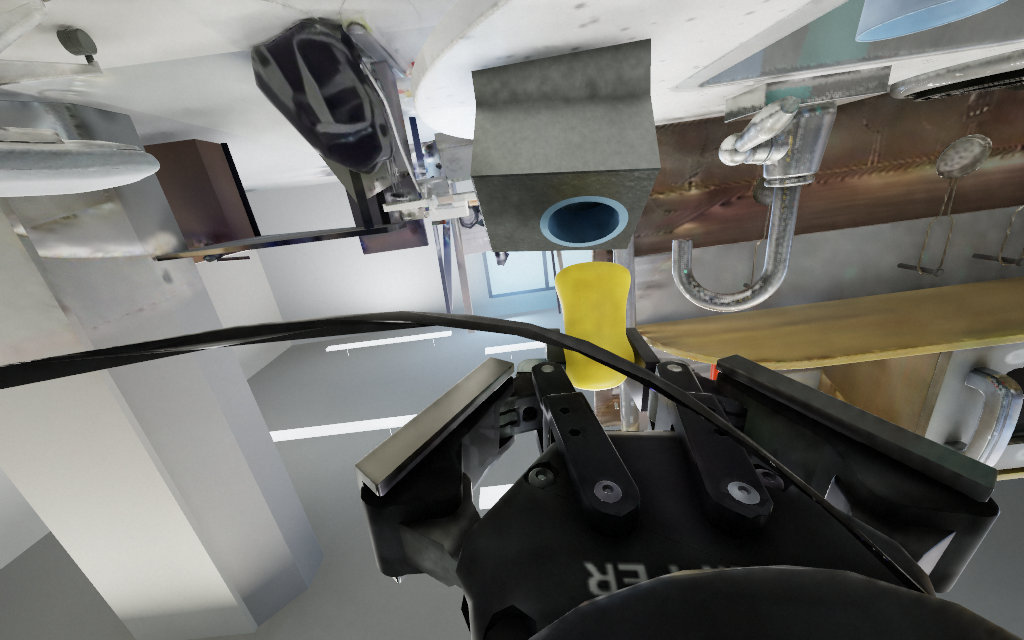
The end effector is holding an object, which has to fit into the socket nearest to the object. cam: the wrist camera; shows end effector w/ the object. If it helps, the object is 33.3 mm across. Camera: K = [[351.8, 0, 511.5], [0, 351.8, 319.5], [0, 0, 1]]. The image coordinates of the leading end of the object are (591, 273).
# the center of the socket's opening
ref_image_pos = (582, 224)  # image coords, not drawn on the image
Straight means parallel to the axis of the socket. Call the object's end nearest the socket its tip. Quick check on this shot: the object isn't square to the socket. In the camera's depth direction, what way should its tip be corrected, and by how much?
Away from the camera, 7°
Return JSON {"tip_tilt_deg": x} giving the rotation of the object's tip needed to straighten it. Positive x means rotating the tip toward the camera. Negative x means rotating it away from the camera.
{"tip_tilt_deg": -7}
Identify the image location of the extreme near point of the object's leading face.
(590, 260)
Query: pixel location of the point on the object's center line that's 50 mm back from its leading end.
(596, 385)
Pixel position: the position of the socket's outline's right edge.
(619, 220)
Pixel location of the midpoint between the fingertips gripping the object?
(588, 343)
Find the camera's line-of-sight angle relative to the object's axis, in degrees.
71°
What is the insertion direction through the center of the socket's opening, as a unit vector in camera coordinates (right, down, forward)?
[0.03, -0.94, 0.33]
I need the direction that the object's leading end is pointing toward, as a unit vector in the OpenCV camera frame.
[0.00, -0.98, 0.21]
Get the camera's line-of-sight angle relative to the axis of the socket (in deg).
56°
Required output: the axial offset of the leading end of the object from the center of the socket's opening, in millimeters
26.6 mm
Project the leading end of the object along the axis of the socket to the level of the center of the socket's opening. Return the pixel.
(588, 223)
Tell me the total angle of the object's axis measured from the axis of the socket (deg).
7°
